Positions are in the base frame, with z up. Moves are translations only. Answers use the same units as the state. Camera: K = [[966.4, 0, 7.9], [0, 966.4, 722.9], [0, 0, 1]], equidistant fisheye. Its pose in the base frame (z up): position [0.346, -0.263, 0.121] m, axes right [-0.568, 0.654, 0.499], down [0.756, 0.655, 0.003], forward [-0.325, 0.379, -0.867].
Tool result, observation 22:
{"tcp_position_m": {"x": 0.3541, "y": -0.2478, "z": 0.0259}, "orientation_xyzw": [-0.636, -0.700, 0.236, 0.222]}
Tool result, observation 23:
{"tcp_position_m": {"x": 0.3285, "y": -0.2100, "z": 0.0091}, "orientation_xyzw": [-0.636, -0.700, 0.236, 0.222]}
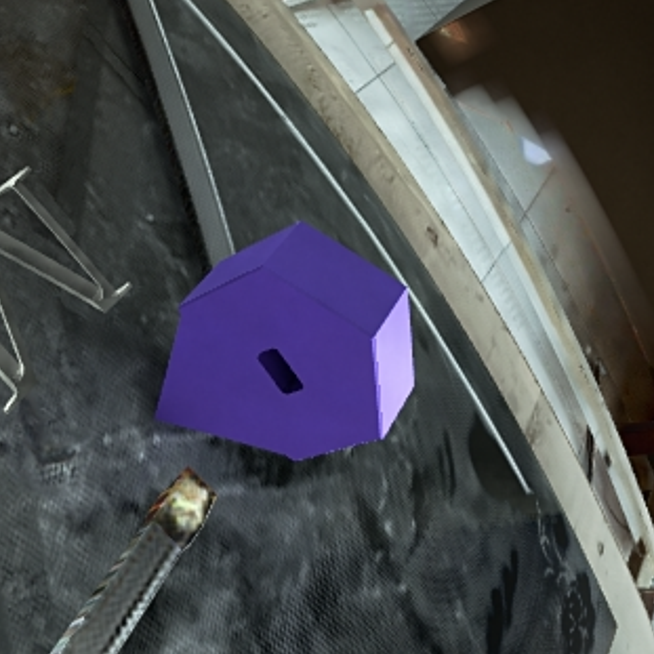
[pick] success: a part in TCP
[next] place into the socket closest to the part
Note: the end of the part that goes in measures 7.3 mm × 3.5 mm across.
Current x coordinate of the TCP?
0.3285
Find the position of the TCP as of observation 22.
{"x": 0.3541, "y": -0.2478, "z": 0.0259}
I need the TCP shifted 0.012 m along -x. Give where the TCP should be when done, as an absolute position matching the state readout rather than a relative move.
{"x": 0.3165, "y": -0.2100, "z": 0.0091}
